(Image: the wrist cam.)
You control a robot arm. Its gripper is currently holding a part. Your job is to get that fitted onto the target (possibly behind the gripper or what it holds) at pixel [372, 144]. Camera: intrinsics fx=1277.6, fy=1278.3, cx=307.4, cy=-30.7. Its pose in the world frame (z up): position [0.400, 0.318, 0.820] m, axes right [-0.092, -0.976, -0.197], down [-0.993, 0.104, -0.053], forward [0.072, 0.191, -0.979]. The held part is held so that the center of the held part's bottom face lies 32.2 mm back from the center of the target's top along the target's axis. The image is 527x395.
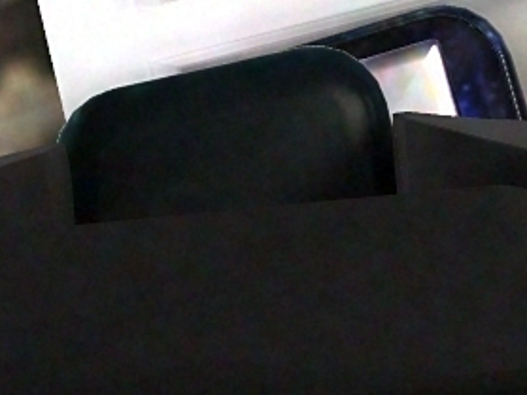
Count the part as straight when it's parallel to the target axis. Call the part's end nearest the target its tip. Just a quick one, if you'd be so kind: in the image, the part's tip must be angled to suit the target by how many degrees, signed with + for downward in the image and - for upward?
-5°
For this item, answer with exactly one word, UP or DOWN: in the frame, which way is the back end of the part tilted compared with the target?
UP
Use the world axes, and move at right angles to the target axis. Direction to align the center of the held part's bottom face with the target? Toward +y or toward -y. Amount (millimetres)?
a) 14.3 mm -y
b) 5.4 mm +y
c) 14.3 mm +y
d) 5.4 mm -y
a
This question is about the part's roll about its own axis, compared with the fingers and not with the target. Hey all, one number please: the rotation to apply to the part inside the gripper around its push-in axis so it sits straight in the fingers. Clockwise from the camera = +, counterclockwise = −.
7°
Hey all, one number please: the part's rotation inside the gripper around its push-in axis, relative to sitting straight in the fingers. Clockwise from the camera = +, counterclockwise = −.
-7°
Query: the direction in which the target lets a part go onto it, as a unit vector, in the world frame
[0.00, 0.00, -1.00]
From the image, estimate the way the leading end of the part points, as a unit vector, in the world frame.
[-0.07, 0.22, -0.97]
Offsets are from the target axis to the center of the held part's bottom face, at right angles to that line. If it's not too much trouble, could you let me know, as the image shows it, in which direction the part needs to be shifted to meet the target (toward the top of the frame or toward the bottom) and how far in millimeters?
Toward the top of the frame, 6.0 mm
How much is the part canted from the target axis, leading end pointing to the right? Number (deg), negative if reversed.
-12
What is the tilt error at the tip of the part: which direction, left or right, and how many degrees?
Left, 12°
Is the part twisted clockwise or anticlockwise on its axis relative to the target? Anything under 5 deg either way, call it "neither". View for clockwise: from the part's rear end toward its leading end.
neither
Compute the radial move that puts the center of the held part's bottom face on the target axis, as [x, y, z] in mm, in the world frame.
[4.7, -14.3, 0.0]
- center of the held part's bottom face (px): [236, 206]
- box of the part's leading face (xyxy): [40, 31, 435, 390]
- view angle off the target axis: 10 deg
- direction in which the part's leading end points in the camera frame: [-0.02, 0.15, 0.99]
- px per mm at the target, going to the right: 6.3
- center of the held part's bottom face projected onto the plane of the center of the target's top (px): [286, 180]
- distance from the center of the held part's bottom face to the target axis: 15.1 mm
